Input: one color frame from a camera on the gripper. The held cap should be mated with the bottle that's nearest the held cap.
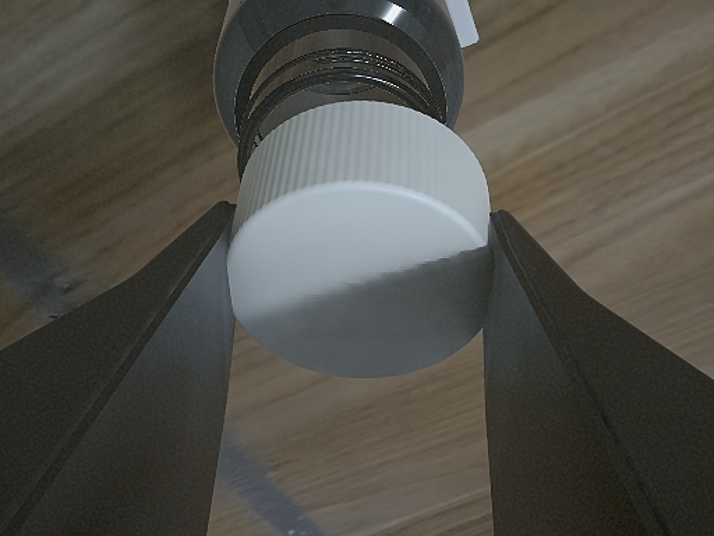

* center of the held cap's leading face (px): (363, 206)
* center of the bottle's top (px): (343, 170)
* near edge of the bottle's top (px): (336, 69)
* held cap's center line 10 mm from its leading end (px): (361, 251)
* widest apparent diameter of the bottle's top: 212 px
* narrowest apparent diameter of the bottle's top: 184 px
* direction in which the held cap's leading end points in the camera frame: [0.04, -0.69, 0.72]
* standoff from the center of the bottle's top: 7.8 mm
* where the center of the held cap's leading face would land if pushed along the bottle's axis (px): (361, 179)
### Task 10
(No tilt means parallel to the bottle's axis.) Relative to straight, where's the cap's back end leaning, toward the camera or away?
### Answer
It's leaning away from the camera.
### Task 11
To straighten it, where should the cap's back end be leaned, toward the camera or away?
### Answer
It should be leaned toward the camera.
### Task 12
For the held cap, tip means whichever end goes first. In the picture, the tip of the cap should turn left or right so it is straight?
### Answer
left
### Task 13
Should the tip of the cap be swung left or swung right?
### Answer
It should be swung left.
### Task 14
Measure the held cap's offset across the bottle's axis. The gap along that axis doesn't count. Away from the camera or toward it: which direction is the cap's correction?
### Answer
Toward the camera.
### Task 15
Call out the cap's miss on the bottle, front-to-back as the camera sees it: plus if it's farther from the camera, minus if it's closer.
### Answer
+2.0 mm
